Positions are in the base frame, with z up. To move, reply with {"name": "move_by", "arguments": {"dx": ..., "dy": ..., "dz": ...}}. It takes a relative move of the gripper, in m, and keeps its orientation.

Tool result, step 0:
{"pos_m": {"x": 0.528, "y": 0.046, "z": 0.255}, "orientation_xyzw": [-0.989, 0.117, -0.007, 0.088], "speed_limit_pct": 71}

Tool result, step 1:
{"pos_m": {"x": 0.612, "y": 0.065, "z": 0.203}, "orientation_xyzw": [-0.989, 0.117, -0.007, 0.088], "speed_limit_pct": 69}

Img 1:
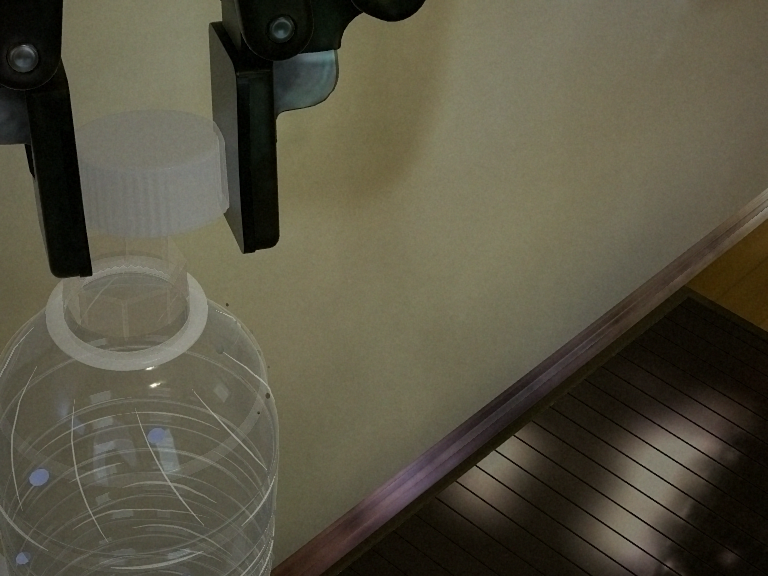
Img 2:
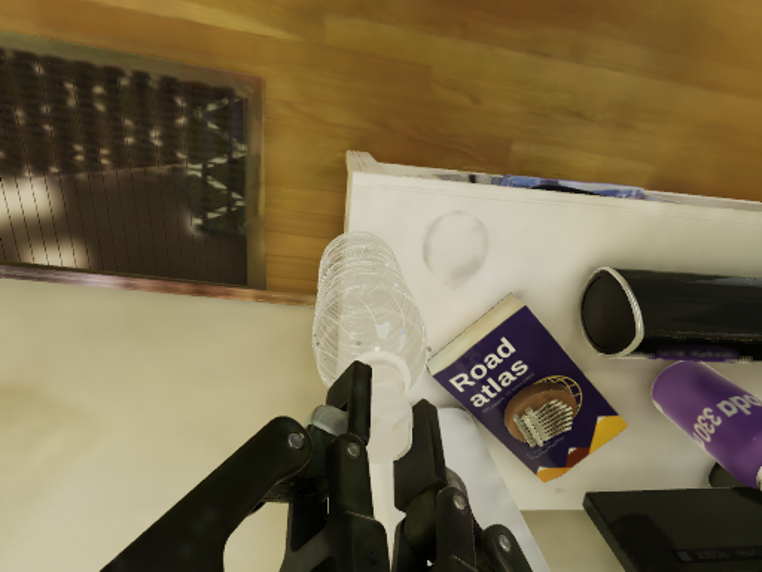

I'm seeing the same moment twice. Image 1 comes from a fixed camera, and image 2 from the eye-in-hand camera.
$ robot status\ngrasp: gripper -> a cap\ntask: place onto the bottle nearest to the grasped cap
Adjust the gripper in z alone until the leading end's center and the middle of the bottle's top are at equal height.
{"name": "move_by", "arguments": {"dx": 0.000, "dy": 0.000, "dz": -0.016}}
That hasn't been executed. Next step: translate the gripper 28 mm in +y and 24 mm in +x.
{"name": "move_by", "arguments": {"dx": 0.024, "dy": 0.028, "dz": 0.000}}
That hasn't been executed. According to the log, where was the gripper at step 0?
{"x": 0.528, "y": 0.046, "z": 0.255}
